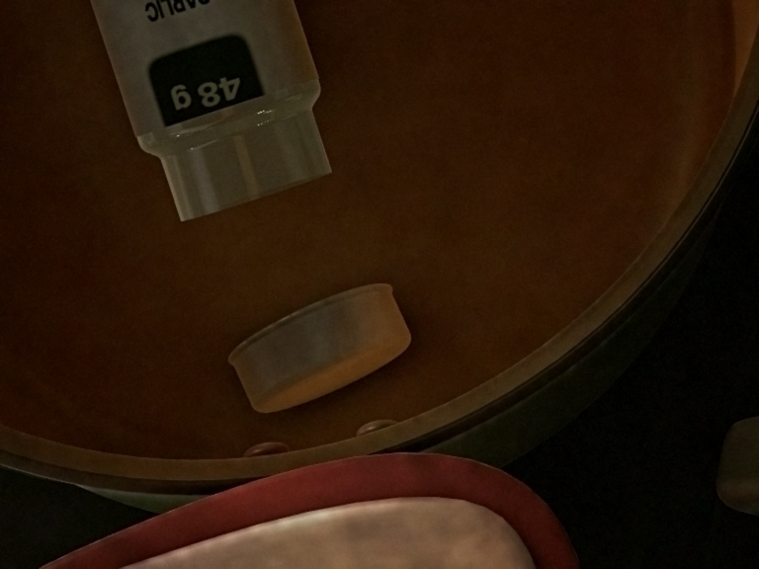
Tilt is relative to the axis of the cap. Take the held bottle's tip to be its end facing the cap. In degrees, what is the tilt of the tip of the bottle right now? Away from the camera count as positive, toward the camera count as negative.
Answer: +15°
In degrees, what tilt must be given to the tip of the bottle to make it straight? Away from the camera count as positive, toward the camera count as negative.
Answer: -15°
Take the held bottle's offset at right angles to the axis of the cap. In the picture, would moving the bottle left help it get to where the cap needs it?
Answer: Yes
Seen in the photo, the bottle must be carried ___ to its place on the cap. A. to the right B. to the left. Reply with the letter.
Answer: B
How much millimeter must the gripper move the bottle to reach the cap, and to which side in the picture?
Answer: 1 mm to the left
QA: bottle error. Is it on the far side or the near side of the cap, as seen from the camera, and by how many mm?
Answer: Near side, 6 mm
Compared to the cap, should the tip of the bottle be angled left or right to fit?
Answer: Right.
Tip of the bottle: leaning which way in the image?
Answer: Left
